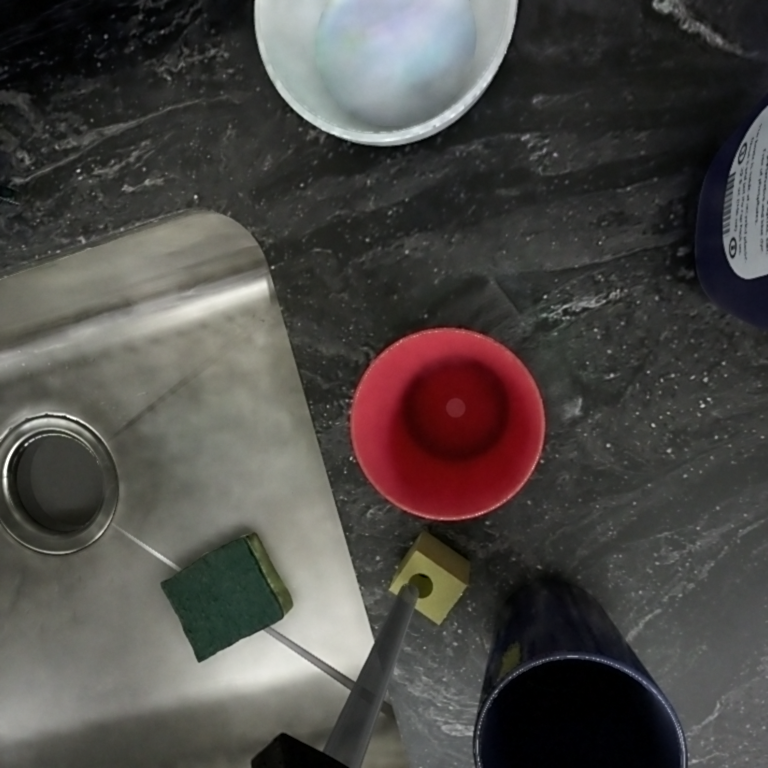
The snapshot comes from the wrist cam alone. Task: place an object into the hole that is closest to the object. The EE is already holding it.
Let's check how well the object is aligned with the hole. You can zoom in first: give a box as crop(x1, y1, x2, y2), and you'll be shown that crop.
crop(360, 550, 460, 650)
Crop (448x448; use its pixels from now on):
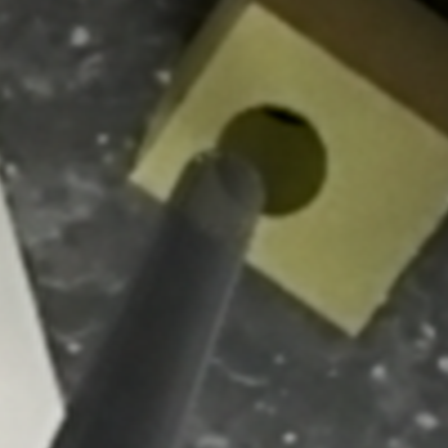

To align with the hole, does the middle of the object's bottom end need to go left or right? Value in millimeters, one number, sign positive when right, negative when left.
+4.1

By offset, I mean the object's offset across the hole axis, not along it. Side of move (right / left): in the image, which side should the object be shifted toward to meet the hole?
Right

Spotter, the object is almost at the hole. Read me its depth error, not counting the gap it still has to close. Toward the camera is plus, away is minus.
-2.1 mm

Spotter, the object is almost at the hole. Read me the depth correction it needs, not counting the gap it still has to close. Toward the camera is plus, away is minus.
+2.1 mm

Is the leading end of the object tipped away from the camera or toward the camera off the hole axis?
away
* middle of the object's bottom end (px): (219, 194)
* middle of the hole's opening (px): (270, 161)
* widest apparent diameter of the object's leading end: 92 px
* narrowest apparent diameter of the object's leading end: 88 px
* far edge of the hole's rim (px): (254, 214)
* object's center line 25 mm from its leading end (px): (196, 251)
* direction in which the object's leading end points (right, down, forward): [0.12, 0.08, 0.99]
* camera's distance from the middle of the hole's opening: 34.5 cm
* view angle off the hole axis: 20 degrees
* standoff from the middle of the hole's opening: 8.6 mm
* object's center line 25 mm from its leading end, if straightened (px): (189, 283)
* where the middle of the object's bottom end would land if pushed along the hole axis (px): (228, 166)
